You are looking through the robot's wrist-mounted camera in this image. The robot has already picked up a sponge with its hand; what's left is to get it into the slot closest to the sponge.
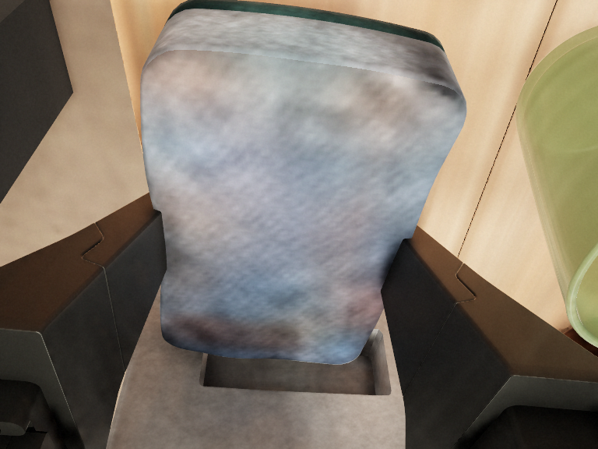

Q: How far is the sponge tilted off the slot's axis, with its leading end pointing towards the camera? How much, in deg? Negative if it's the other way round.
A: -1
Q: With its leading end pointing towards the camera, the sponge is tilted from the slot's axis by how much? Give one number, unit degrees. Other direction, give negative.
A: -1
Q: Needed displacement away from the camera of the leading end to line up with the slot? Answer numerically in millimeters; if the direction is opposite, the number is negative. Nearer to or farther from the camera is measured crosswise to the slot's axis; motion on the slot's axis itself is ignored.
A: -3.6
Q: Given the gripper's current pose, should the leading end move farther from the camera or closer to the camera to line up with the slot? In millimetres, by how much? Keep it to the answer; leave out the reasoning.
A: 3.6 mm closer
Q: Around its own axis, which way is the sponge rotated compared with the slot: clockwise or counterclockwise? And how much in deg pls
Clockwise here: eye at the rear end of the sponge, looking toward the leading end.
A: 1 degree clockwise
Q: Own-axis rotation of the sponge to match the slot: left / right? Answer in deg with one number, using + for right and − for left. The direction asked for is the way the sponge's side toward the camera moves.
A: 1
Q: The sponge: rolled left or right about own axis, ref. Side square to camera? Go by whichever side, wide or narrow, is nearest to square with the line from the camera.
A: Right
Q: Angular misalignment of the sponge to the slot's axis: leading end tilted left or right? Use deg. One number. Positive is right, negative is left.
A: -1
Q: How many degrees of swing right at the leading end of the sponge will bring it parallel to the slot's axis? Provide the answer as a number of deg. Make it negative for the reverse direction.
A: 1
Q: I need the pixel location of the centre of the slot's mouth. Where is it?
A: (296,356)
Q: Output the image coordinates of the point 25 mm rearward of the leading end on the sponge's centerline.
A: (270,286)
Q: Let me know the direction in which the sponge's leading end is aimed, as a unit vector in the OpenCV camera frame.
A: [-0.14, 0.70, 0.70]
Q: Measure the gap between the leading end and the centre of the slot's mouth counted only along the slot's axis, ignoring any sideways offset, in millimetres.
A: 7.9
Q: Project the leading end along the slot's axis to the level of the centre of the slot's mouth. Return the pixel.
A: (261,341)
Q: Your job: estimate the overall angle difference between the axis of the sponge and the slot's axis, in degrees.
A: 2
